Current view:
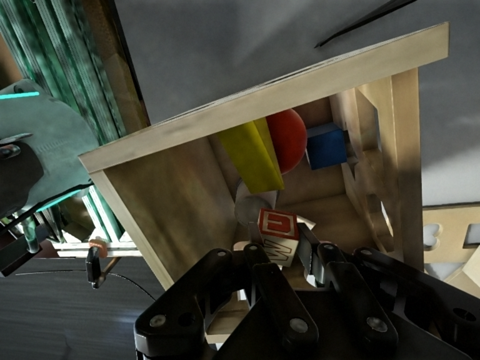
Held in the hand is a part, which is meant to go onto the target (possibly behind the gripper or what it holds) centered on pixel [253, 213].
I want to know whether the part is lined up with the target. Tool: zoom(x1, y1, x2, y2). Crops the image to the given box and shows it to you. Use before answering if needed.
zoom(210, 180, 340, 310)
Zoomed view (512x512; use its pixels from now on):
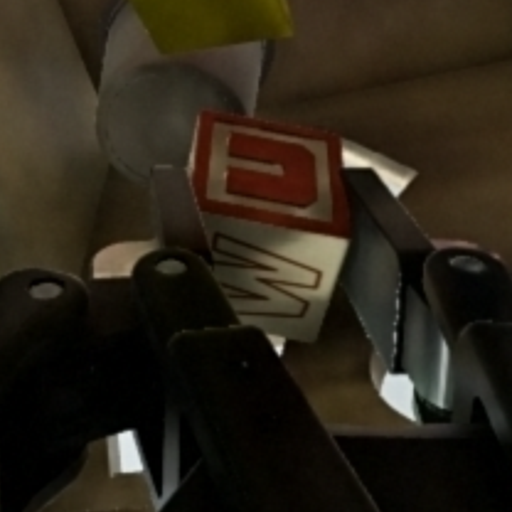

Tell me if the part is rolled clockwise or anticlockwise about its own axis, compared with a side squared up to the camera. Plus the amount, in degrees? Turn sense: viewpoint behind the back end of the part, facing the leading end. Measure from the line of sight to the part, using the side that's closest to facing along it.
clockwise, 10°

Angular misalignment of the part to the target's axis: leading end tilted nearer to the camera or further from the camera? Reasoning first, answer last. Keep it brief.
If it were straight, the part would be seen about 37° from end-on
It's seen about 41° from end-on
Its back end leans 41 - 37 = 4° further from the camera, so its leading end points nearer to the camera
Answer: nearer

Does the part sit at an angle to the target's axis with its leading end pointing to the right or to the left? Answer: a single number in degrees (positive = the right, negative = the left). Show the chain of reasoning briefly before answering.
Leading end at [256, 172]
20 mm back along its center line: [255, 240]
If it were straight, that would be at [256, 234]
The difference has a component of 0.1 px to the left
At about 5.13 px/mm, that's 0.1 / 5.13 = 0.0 mm
Its back end leans asin(0.0 / 20) = 0° that way
Answer: 0

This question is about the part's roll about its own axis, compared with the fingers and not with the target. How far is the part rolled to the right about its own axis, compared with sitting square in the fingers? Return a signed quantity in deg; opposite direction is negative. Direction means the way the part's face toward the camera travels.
5

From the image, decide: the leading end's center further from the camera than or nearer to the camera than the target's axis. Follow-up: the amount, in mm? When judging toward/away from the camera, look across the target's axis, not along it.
nearer, 2.3 mm

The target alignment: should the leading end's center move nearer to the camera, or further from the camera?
further
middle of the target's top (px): [170, 131]
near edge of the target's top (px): [175, 63]
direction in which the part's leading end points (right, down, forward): [0.15, -0.50, 0.85]
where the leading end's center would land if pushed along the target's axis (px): [257, 132]
